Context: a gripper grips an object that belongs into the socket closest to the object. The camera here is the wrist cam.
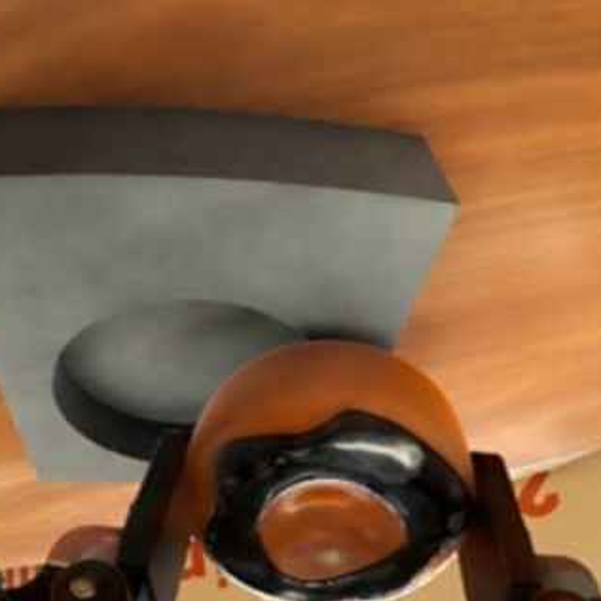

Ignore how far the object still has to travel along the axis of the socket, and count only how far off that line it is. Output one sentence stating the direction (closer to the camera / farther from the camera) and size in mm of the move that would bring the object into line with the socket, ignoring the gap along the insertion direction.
Move it 4 mm closer to the camera.
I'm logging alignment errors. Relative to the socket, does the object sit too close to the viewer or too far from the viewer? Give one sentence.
It sits too far from the viewer.
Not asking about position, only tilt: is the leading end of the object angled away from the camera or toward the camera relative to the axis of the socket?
Away
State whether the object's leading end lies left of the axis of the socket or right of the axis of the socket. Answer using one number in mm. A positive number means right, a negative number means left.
31
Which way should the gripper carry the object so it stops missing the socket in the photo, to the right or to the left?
It should carry it to the left.
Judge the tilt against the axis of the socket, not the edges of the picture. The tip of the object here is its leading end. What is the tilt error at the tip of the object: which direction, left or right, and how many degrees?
Right, 11°
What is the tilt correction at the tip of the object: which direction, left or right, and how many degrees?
Left, 11°
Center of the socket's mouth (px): [189, 398]
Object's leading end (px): [329, 452]
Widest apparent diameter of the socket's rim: 276 px
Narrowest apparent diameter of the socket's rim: 165 px
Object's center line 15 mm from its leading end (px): [328, 497]
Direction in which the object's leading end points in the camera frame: [0.01, -0.53, 0.85]
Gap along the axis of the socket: 16 mm
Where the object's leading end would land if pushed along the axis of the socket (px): [320, 396]
